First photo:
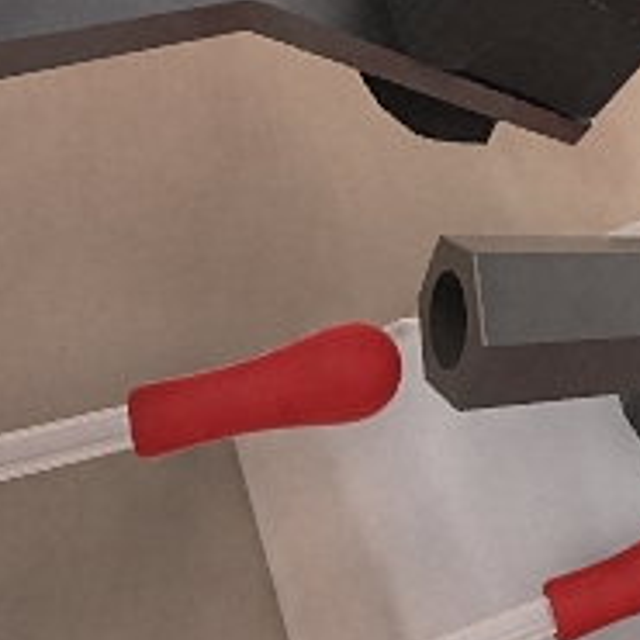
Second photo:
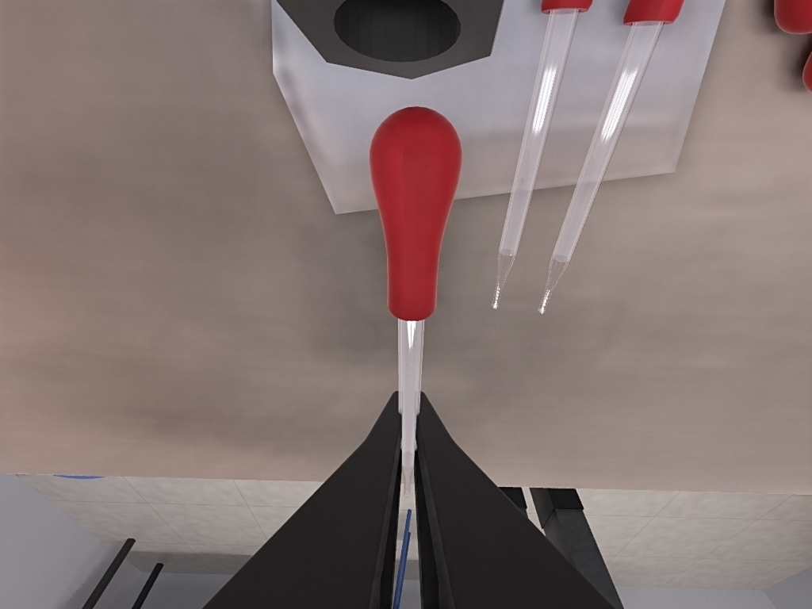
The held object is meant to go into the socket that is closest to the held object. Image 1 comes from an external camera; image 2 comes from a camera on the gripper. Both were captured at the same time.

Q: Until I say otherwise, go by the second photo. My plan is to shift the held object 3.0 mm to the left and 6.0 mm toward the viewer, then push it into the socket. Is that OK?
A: Not yet. Tilt the held object's back end 17° toward the viewer, pivoting on its leading end. Then make that move, and push it straight in.
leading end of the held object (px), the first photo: [401, 359]
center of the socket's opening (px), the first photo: [447, 319]
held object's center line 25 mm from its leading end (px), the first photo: [231, 400]
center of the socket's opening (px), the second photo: [397, 32]
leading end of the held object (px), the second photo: [416, 106]
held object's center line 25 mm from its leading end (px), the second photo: [412, 255]
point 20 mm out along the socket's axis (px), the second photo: [395, 196]
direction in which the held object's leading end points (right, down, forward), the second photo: [0.01, -0.83, -0.55]
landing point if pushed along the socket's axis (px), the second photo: [418, 56]
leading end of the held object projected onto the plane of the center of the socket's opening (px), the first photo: [440, 356]
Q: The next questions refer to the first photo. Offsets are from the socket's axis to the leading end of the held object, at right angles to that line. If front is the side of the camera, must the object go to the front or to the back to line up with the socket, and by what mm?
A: To the front, 3.3 mm.
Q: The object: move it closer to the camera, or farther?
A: Closer
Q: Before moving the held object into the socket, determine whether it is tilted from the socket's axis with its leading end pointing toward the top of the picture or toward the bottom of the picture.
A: up
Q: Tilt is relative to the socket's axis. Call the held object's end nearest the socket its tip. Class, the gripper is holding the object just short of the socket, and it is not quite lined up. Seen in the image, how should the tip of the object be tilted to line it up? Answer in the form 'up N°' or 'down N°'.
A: down 10°
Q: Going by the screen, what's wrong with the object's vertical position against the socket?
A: It's low
